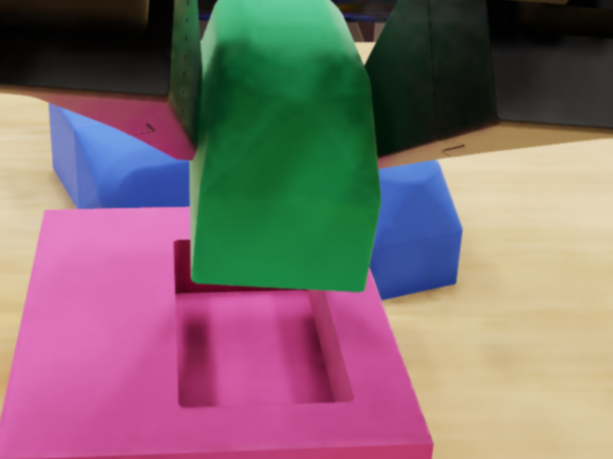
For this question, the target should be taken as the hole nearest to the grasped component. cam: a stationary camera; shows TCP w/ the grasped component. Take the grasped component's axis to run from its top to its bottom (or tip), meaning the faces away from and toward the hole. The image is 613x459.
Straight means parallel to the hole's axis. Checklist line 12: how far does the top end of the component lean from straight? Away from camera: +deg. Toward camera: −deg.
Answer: -1.8°

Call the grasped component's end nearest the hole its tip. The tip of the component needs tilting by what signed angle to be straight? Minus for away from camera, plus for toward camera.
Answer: +1.8°

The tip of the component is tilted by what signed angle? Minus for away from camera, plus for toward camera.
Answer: -1.8°

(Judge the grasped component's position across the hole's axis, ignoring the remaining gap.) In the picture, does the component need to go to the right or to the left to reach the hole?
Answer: It needs to go to the left.

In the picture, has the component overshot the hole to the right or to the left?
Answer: It has overshot to the right.

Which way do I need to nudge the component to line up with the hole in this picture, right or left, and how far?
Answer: Left, 2.2 mm

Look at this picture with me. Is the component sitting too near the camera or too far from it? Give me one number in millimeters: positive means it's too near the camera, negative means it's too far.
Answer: +2.5 mm

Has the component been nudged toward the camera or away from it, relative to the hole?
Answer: Toward it

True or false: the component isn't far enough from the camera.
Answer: True

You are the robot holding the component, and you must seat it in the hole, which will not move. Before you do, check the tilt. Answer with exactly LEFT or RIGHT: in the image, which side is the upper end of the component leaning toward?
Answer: RIGHT

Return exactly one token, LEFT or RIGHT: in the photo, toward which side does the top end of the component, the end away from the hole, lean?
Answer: RIGHT
